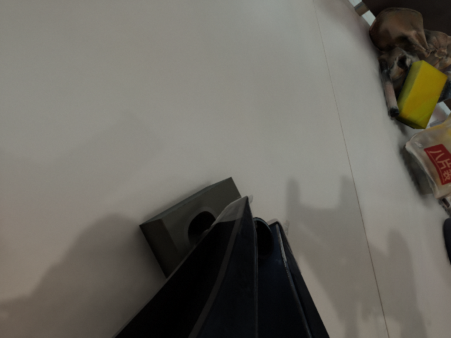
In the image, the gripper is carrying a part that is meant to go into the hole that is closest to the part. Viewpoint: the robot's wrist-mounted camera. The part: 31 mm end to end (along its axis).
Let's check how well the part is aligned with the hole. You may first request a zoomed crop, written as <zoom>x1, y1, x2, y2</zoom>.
<zoom>130, 170, 280, 320</zoom>
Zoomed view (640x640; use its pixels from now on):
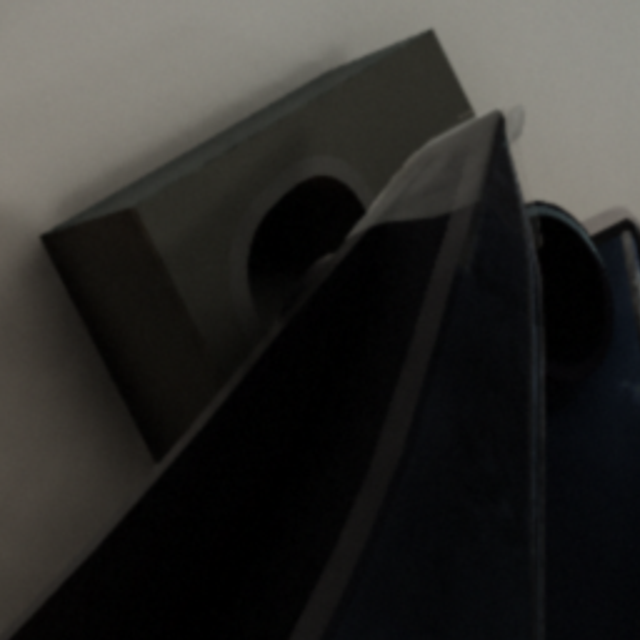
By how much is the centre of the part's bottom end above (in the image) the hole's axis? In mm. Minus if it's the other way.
-7.7
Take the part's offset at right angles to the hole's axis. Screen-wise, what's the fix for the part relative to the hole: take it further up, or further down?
Take it further up on the screen.
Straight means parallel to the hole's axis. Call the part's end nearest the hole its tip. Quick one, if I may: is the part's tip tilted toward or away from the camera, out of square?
Toward
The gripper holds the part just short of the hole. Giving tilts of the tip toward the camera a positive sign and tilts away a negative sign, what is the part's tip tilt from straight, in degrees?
+4°
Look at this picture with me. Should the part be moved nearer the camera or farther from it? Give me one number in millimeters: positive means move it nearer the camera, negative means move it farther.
-4.3 mm
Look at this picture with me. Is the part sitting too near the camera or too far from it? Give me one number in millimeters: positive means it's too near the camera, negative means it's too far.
+4.3 mm
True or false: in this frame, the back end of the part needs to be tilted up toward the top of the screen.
False
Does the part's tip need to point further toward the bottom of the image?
No
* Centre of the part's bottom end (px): [333, 338]
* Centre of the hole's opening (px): [321, 264]
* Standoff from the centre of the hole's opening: 7.1 mm
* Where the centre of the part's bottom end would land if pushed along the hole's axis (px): [295, 341]
